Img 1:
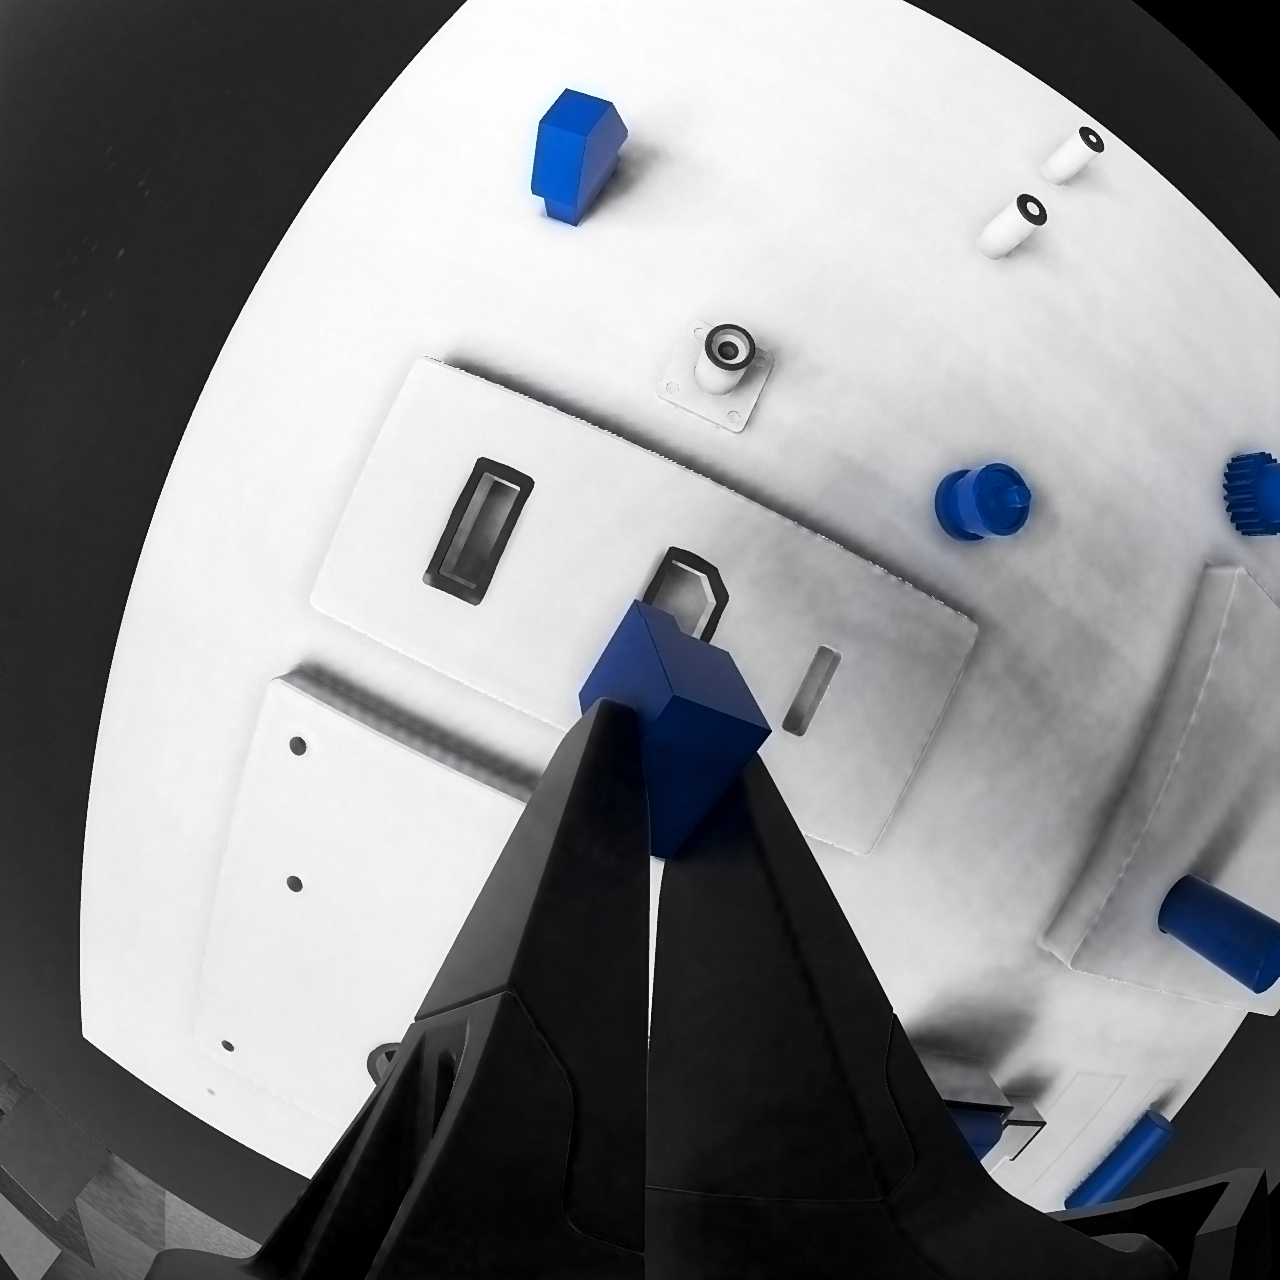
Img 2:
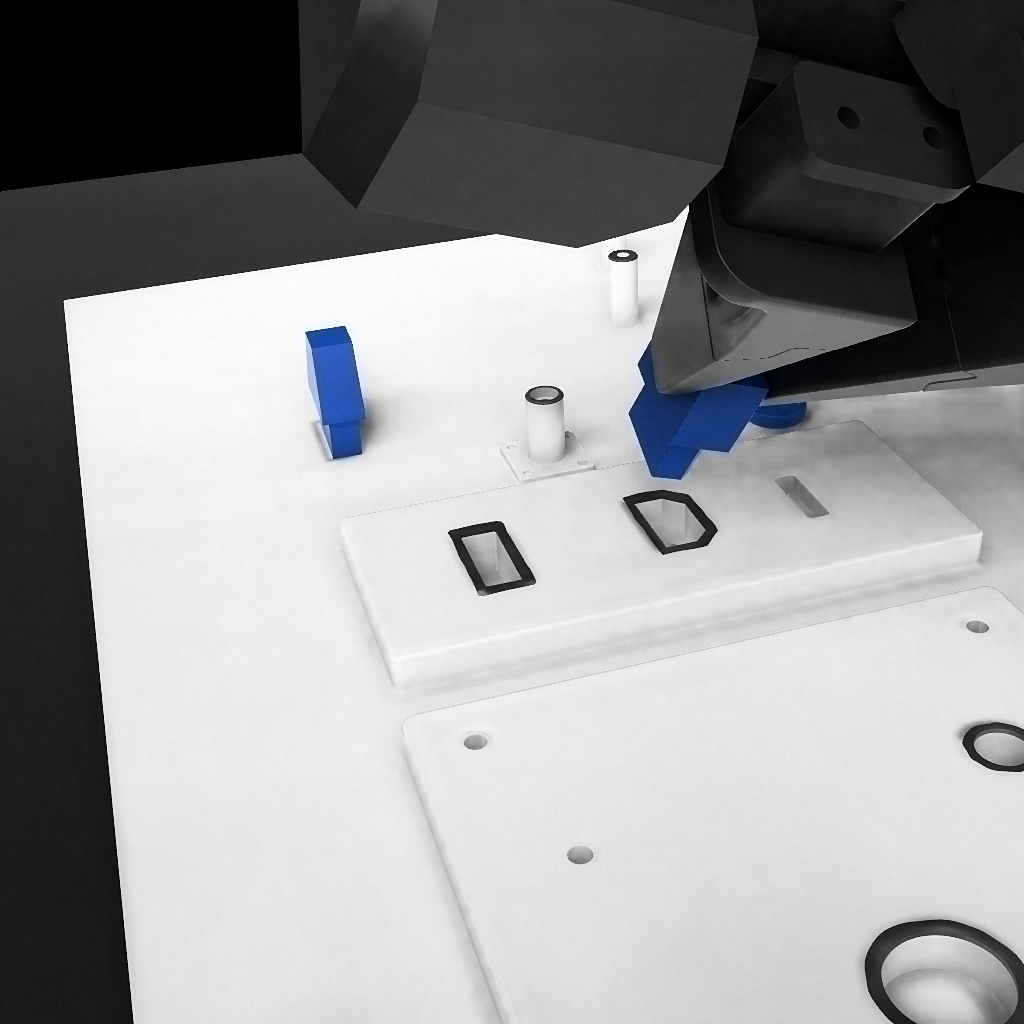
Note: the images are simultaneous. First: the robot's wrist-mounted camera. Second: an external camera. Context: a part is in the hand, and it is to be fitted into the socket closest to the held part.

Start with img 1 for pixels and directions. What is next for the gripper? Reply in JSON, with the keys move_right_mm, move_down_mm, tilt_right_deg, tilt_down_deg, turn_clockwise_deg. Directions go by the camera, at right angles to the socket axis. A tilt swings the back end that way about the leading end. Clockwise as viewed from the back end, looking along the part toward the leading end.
{"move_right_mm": 8.1, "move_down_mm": -3.9, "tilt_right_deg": -9, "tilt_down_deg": -25, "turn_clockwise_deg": 0}
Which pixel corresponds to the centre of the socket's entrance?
(676, 620)
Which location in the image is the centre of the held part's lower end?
(631, 658)
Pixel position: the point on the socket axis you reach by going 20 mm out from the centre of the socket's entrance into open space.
(689, 629)
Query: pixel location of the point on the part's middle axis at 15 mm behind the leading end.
(652, 725)
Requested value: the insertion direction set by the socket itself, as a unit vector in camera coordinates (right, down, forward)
[-0.03, -0.09, 1.00]
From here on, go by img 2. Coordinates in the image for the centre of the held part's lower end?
(659, 446)
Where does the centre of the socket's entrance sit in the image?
(672, 518)
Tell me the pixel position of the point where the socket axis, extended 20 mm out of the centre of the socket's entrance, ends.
(673, 429)
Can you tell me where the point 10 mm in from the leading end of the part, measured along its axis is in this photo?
(682, 407)
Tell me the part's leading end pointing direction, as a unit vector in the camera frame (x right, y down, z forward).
[-0.35, 0.66, 0.66]
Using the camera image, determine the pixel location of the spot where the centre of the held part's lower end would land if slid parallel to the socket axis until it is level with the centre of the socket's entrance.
(658, 542)
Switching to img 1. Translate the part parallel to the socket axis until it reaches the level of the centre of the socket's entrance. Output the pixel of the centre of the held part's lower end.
(629, 643)
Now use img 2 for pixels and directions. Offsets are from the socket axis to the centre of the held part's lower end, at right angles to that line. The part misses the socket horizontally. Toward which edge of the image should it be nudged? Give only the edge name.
right
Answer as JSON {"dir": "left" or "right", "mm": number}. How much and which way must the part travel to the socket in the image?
{"dir": "right", "mm": 2.7}
